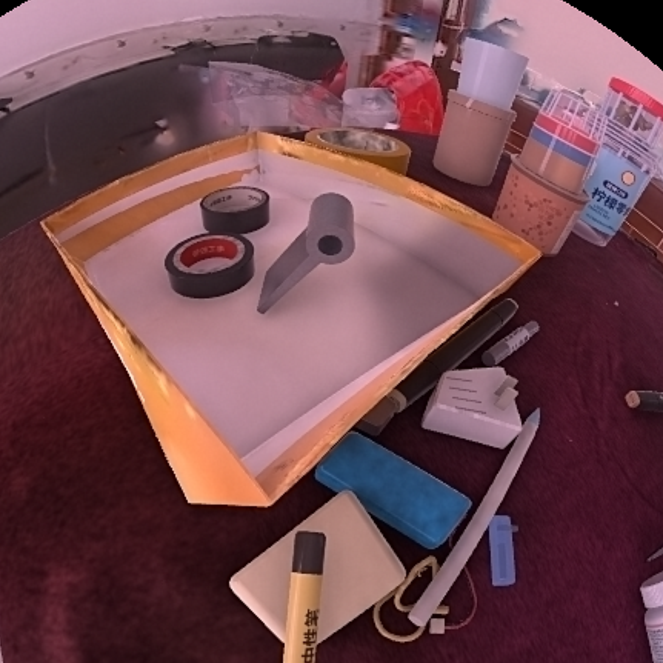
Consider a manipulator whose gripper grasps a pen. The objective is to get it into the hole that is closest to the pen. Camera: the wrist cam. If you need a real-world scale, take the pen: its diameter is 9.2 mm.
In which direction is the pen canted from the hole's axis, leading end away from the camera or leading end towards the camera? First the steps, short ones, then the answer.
If it were straight, the pen would be seen about 74° from end-on
It's seen about 87° from end-on
Its tail end leans 87 - 74 = 13° away from the camera, so its leading end points towards the camera
=> Towards
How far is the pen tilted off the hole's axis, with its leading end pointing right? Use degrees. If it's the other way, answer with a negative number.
1
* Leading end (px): (310, 532)
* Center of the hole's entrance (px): (330, 245)
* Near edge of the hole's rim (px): (330, 235)
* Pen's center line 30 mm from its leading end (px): (301, 633)
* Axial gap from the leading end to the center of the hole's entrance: 147.5 mm
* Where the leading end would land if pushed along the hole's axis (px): (329, 244)
